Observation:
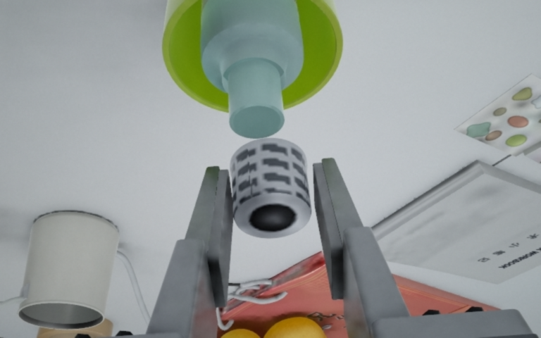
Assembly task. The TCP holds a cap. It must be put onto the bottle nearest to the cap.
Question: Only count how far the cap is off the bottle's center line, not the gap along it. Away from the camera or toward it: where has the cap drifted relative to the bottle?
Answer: Away from it
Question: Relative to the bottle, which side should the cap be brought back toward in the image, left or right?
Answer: Left
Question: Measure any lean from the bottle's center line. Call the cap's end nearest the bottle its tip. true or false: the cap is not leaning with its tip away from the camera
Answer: false
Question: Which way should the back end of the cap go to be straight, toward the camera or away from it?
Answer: Away from the camera, by 6.9°.
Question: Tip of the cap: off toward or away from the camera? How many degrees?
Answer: Away, 6.9°
